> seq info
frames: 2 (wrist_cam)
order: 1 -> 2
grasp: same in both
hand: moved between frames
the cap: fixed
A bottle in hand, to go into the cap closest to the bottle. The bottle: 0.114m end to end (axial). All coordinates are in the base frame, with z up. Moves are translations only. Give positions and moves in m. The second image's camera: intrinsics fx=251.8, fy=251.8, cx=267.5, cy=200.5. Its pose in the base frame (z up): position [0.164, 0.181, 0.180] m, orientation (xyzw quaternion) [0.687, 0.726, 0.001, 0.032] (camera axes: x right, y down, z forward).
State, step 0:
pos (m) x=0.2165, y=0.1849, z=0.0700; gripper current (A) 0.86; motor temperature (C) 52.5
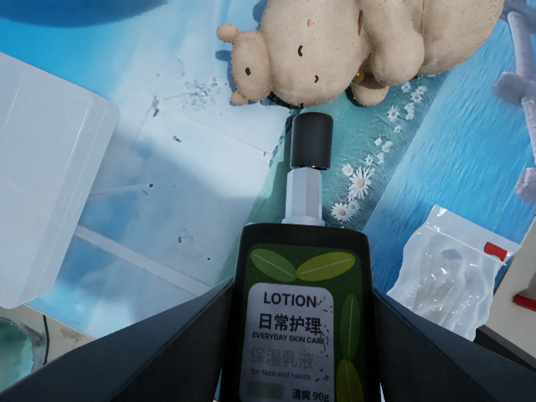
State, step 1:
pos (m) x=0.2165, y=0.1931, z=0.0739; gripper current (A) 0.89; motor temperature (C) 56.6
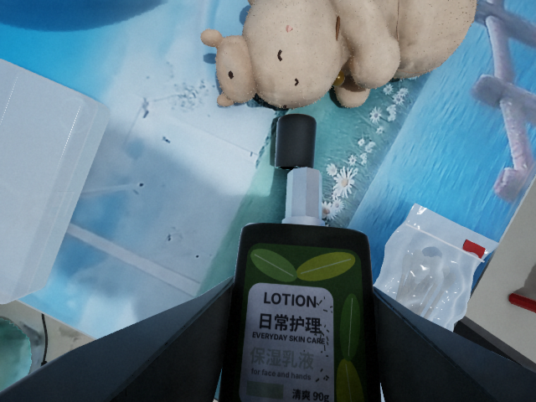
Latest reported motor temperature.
56.6 C

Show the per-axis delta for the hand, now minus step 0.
x=0.0000, y=0.0082, z=0.0039

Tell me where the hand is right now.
x=0.2165, y=0.1931, z=0.0739
